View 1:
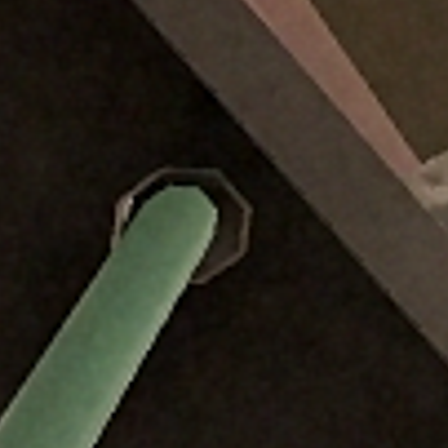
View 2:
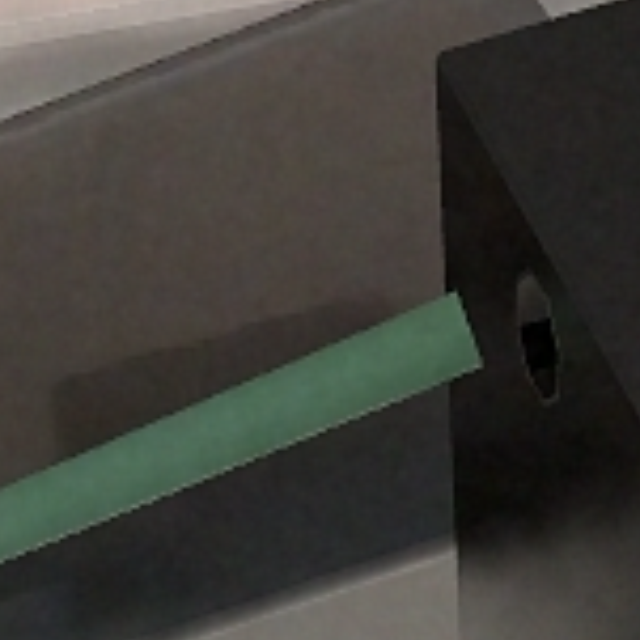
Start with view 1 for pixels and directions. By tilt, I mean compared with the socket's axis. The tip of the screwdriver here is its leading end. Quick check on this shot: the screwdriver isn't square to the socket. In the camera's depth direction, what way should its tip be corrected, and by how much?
Away from the camera, 9°
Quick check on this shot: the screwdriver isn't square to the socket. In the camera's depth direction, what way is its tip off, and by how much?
Toward the camera, 9°
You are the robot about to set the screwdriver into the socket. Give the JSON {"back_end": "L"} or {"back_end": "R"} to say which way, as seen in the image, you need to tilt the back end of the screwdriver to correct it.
{"back_end": "R"}
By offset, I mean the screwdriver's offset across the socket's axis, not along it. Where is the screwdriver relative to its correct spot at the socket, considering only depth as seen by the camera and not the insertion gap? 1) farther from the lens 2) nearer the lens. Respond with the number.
2
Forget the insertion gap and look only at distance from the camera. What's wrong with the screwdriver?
Too close to the camera.
